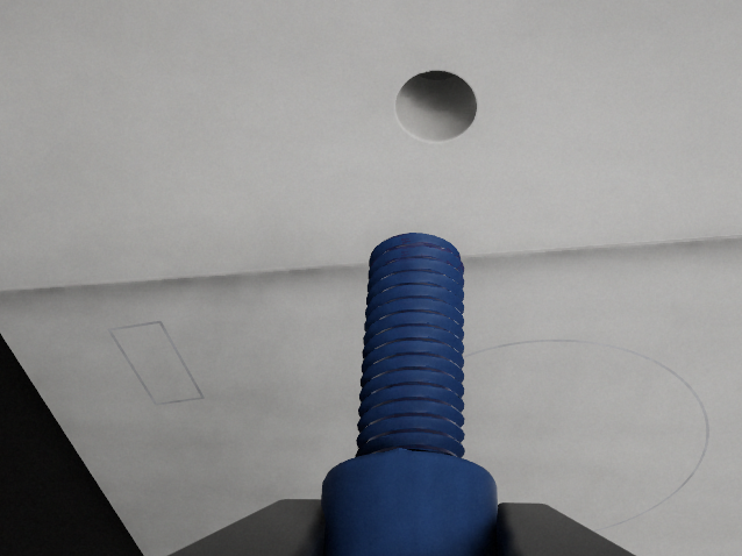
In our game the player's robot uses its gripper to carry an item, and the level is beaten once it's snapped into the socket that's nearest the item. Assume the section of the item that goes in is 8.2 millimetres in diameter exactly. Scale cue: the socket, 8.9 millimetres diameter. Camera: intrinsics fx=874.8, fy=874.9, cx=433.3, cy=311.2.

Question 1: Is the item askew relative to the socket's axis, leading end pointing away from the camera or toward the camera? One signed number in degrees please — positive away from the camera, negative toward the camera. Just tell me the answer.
-13
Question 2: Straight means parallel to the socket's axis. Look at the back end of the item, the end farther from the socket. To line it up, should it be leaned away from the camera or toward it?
Toward it
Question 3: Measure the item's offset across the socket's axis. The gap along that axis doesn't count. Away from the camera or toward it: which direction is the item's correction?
Away from the camera.
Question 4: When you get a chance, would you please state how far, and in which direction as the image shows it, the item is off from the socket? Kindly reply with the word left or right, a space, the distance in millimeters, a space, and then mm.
left 2 mm
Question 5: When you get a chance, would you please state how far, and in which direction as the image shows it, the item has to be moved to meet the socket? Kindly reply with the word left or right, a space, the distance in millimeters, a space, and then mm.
right 2 mm
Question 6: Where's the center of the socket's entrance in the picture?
[436, 108]
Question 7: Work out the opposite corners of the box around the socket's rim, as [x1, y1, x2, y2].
[396, 71, 475, 141]
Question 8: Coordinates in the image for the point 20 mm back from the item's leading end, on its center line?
[411, 479]
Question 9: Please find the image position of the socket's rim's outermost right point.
[476, 108]
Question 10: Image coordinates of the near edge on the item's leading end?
[416, 231]
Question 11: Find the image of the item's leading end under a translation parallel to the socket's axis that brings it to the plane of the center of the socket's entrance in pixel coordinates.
[421, 85]
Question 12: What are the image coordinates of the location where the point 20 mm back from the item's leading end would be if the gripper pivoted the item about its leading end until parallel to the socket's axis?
[411, 448]
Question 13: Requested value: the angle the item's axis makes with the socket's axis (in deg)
13 degrees
